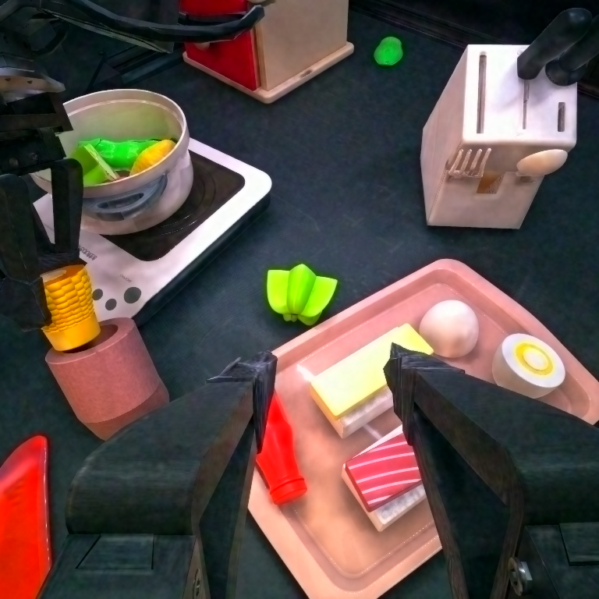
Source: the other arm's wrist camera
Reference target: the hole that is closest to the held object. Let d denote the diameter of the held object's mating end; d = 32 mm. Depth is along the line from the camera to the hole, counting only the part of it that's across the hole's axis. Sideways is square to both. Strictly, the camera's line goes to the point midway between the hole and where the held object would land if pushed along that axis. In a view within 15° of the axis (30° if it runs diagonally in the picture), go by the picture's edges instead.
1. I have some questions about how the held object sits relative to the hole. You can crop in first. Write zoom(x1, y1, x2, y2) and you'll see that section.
zoom(10, 270, 140, 400)
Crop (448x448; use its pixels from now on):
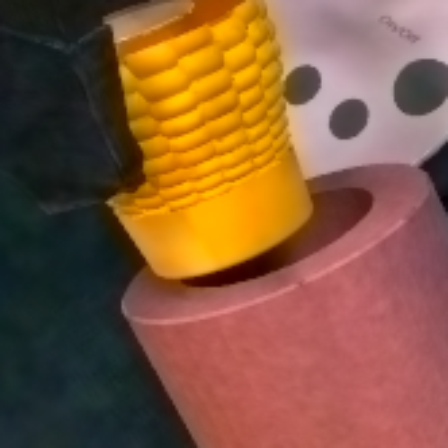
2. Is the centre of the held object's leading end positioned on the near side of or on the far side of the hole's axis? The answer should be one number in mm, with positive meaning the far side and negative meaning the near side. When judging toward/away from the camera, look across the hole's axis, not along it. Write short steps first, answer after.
Leading end at (235, 239), hole at (279, 235)
Gap along the axis ≈ 3.1 mm
Pushed straight in, it lands at (244, 255)
Its miss has a component of 3.7 px to the near side
Scale that way ≈ 1.84 px/mm
Offset = 3.7 / 1.84 = 2.0 mm
Answer: -2.0
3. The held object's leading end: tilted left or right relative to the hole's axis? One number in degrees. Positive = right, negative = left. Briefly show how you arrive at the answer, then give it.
Leading end at (235, 239)
30 mm back along its center line: (158, 78)
If it were straight, that would be at (153, 80)
The difference has a component of 4.7 px right
At about 6.91 px/mm, that's 4.7 / 6.91 = 0.7 mm
Its tail end leans asin(0.7 / 30) = 1° that way, so its leading end points left
Answer: -1
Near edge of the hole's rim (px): (294, 263)
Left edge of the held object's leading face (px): (154, 273)
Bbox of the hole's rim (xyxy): [181, 187, 374, 287]
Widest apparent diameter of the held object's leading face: 173 px
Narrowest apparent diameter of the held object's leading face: 48 px
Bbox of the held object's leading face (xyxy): [154, 201, 315, 281]
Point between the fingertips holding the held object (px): (162, 148)
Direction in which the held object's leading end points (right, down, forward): [0.24, 0.90, 0.38]
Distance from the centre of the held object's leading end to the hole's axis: 6.5 mm
